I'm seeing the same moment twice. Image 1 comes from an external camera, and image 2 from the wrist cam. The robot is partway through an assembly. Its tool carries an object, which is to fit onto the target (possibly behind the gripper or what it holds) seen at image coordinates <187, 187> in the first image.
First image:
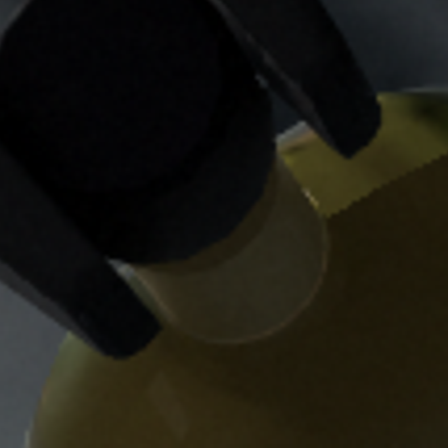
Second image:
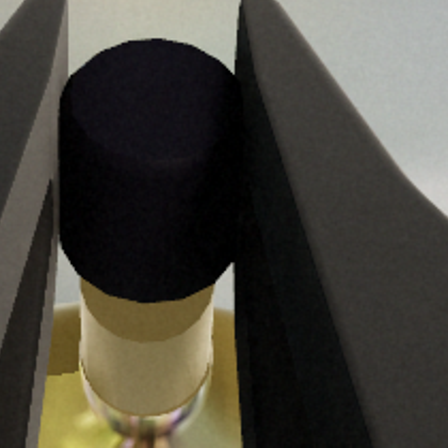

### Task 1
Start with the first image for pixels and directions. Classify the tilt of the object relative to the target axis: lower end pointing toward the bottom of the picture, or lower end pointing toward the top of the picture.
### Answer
Up
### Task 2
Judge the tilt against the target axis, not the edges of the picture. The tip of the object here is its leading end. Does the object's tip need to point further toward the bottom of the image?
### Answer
Yes
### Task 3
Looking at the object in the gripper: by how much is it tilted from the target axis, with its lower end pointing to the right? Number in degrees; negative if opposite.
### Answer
-6
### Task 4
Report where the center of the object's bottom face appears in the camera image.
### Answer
(152, 144)
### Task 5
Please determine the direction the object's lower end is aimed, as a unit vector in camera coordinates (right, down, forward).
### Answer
[0.22, 0.24, 0.95]
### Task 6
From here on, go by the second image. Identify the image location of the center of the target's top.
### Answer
(147, 275)
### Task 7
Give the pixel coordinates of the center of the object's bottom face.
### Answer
(150, 228)
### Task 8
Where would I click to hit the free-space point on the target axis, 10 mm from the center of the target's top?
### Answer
(148, 204)
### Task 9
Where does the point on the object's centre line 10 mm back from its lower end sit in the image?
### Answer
(153, 135)
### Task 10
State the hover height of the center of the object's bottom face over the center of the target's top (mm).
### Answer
6.9 mm
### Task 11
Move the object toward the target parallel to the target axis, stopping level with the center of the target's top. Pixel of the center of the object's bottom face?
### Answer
(149, 275)
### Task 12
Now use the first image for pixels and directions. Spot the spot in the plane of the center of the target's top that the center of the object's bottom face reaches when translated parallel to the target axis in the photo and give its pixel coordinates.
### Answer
(184, 187)
